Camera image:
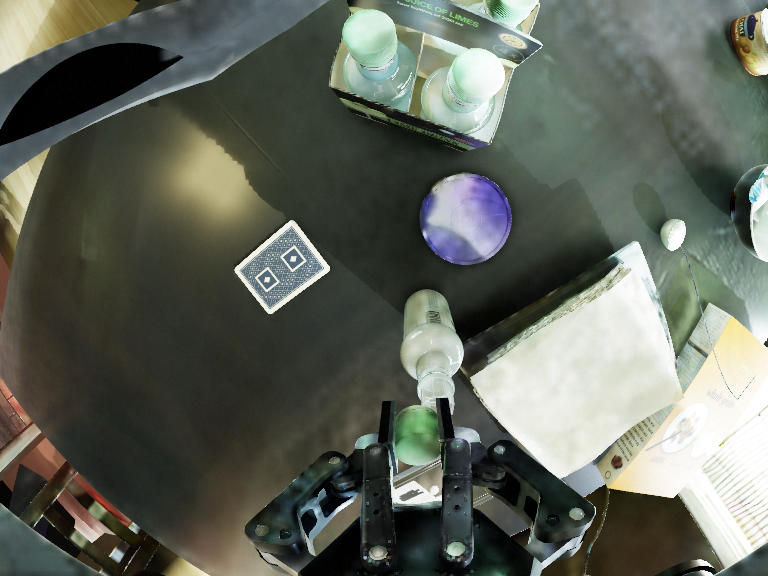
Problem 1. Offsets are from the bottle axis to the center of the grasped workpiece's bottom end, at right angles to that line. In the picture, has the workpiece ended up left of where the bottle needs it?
Yes
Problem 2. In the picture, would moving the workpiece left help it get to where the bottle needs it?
No
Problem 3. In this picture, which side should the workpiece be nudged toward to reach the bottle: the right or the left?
It should be nudged toward the right.
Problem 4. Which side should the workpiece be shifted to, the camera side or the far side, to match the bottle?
The far side, 4.0 mm.
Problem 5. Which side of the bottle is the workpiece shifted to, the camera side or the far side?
The camera side, 4.0 mm.
